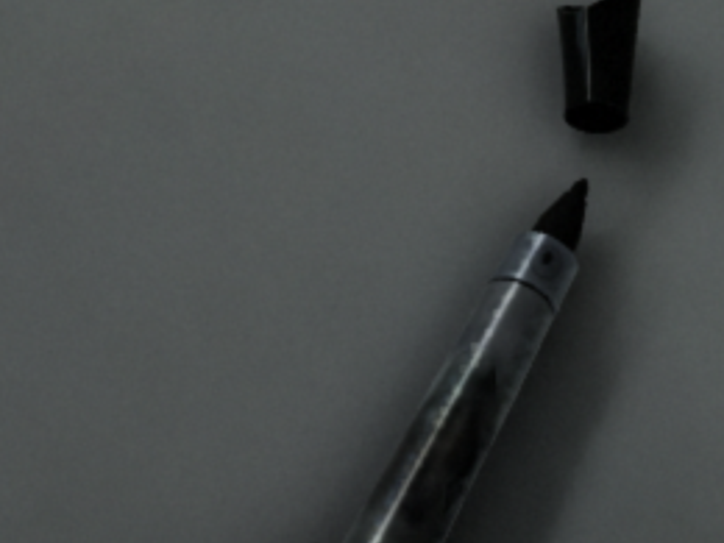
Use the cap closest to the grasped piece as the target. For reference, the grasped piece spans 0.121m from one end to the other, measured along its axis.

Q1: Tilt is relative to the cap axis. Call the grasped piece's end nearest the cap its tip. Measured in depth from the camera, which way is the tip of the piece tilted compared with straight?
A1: Away from the camera
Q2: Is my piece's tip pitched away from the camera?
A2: Yes.
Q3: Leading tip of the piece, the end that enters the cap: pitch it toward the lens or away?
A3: Toward the lens
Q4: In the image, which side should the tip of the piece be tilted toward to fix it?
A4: Left
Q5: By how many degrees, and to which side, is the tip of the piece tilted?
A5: 19° to the right
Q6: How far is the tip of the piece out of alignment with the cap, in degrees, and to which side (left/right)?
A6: 19 degrees, right
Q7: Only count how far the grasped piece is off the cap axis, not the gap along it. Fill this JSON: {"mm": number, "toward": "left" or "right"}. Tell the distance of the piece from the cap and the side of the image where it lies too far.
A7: {"mm": 2, "toward": "left"}
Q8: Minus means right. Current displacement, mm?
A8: 2 mm
